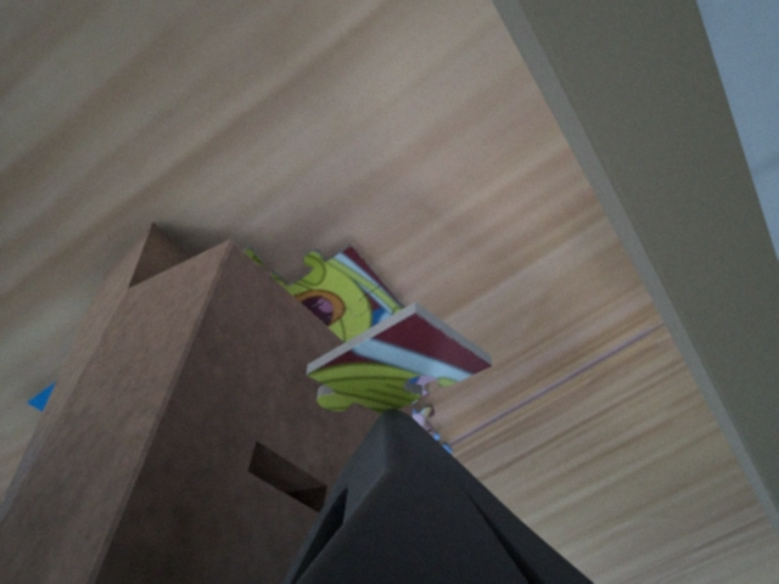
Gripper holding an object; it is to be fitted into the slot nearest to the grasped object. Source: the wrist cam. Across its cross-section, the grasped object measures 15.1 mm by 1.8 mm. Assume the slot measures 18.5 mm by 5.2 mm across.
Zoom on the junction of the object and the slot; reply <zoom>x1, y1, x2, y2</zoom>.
<zoom>110, 114, 580, 584</zoom>
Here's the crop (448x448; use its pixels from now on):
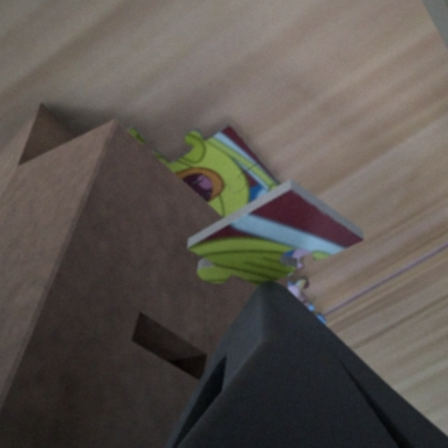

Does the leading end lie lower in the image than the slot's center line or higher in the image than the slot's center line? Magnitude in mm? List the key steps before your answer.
Leading end at (204, 275), slot at (172, 348)
Gap along the axis ≈ 14.5 mm
Pushed straight in, it lands at (138, 292)
Its miss has a component of 61.8 px up in the image
Scale that way ≈ 5.97 px/mm
Offset = 61.8 / 5.97 = 10.4 mm
Answer: Higher, 10.4 mm

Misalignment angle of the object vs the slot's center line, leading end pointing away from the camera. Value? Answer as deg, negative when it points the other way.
7

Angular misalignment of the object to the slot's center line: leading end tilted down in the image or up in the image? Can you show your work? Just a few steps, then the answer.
Leading end at (204, 275)
20 mm back along its center line: (300, 225)
If it were straight, that would be at (315, 246)
The difference has a component of 22.1 px up in the image
At about 7.27 px/mm, that's 22.1 / 7.27 = 3.0 mm
Its rear end leans asin(3.0 / 20) = 9° that way, so its leading end points down in the image
Answer: Down

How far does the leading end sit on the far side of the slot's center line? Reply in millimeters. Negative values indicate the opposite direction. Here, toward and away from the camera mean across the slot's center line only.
-5.9

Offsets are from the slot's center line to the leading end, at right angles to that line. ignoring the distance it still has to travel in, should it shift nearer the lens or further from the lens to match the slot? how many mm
further from the lens, 5.9 mm
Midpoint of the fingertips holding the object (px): (256, 312)
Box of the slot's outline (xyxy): [131, 311, 207, 382]
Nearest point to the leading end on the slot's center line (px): (238, 335)
